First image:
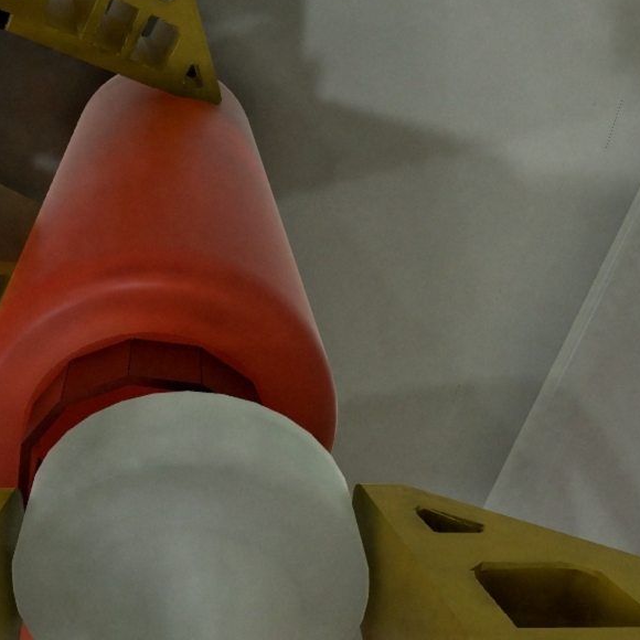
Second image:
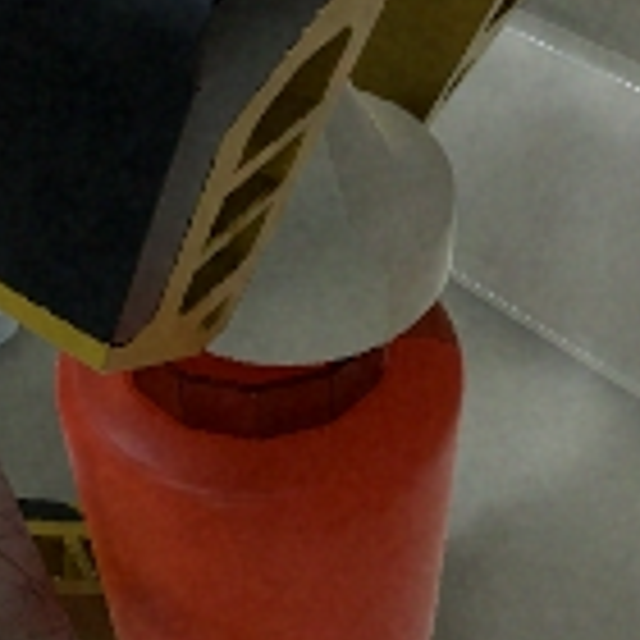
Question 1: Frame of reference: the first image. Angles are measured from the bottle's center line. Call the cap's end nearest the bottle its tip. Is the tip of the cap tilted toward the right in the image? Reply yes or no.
yes
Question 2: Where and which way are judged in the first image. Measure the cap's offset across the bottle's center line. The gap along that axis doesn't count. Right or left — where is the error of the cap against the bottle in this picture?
Right
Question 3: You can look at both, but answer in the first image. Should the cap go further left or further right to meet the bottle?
left
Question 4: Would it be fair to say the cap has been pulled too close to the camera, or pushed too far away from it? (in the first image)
pushed
